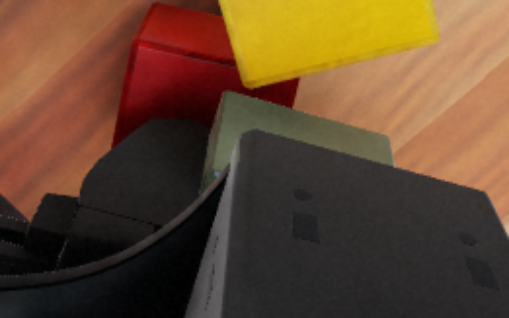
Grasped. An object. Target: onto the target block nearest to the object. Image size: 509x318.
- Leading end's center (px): (282, 185)
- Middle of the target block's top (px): (200, 134)
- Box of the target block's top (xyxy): [101, 38, 301, 224]
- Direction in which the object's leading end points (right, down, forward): [-0.01, -0.36, 0.93]
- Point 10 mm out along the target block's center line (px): (195, 156)
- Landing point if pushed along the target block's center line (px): (282, 166)
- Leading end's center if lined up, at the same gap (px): (196, 152)

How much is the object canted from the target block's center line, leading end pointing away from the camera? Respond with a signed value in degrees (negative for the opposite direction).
-5

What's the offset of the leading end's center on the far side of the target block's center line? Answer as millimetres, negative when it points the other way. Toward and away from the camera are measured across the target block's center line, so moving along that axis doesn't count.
5

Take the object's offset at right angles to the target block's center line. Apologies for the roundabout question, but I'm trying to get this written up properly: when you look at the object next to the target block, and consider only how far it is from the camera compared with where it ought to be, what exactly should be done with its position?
Move it closer to the camera

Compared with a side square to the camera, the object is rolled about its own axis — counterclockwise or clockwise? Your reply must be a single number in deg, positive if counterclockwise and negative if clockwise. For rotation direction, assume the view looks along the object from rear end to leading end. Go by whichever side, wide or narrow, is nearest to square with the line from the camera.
-15

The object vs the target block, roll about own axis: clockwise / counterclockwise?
Clockwise

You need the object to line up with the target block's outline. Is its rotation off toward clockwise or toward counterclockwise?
It's off toward clockwise.
